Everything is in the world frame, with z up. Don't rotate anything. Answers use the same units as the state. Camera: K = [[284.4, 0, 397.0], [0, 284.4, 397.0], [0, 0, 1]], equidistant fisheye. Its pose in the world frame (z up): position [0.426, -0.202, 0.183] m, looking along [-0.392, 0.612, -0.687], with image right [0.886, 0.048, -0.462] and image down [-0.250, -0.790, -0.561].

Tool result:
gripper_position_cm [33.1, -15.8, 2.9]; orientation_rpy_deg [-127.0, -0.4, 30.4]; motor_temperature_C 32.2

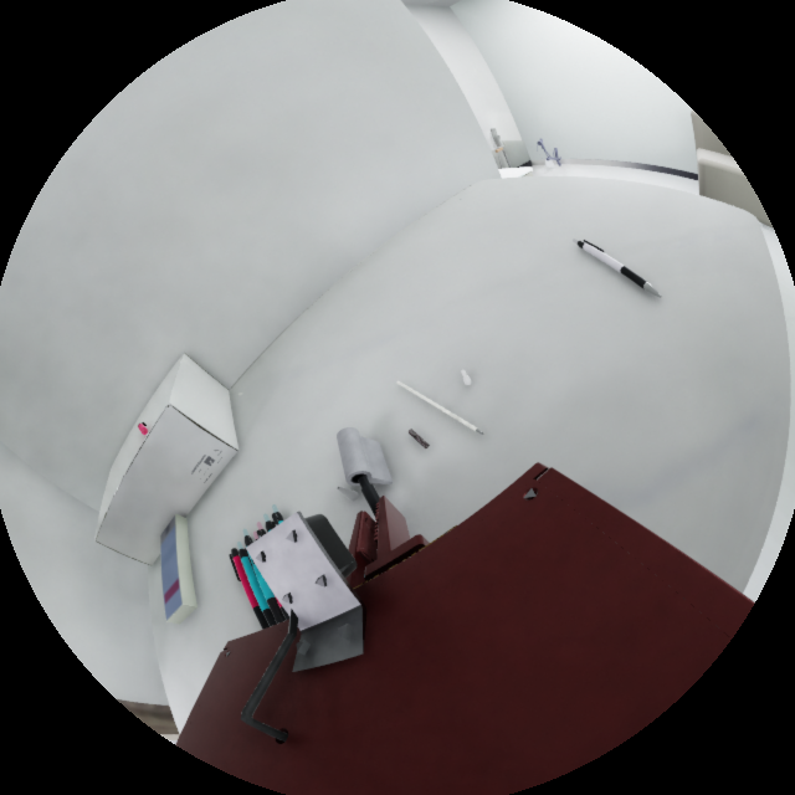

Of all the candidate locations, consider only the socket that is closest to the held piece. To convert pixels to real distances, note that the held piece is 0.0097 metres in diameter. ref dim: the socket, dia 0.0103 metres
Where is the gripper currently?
[33.1, -15.8, 2.9]
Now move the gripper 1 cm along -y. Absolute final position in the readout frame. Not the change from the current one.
[33.1, -16.8, 2.9]
